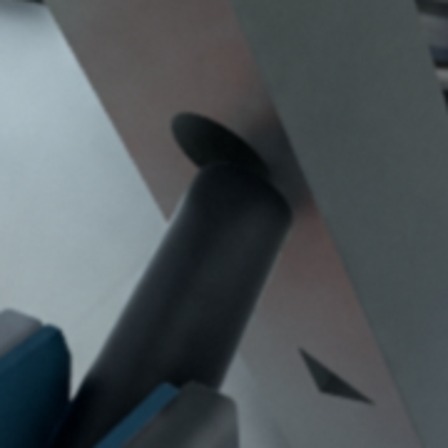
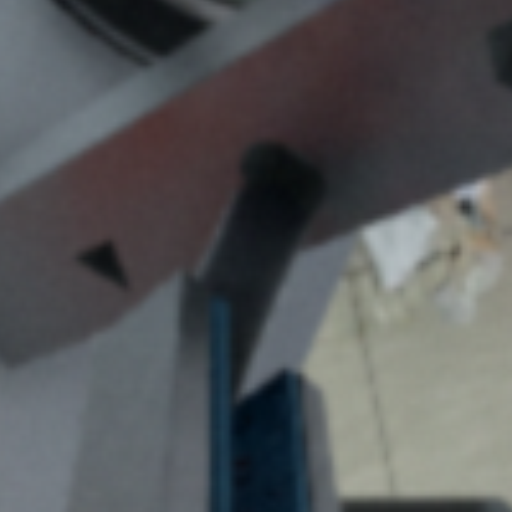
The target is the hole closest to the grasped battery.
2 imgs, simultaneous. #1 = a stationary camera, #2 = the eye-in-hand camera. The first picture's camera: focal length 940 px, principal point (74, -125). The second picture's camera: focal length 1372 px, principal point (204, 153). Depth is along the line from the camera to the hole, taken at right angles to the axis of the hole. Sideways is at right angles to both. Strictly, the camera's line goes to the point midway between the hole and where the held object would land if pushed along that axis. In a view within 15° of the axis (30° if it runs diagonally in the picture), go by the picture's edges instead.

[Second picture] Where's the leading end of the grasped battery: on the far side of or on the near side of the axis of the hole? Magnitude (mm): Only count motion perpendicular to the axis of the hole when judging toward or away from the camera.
6 mm to the far side

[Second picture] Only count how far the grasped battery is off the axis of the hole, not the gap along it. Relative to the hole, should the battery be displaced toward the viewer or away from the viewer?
Toward the viewer

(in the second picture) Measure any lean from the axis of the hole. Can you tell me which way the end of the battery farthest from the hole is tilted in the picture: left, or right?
Right

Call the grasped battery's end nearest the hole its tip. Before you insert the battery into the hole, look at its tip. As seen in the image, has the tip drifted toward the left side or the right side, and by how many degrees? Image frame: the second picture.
The left side, 9.4 degrees
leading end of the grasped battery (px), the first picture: (248, 189)
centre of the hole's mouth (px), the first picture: (221, 156)
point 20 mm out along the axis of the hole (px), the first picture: (137, 276)
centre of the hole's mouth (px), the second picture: (282, 180)
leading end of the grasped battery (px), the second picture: (274, 203)
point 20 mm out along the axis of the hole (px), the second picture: (226, 257)
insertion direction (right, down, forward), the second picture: [0.49, -0.60, 0.63]
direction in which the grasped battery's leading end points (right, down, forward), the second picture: [0.35, -0.69, 0.63]
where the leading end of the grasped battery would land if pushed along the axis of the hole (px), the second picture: (276, 201)
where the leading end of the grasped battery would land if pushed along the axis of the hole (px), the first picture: (250, 186)
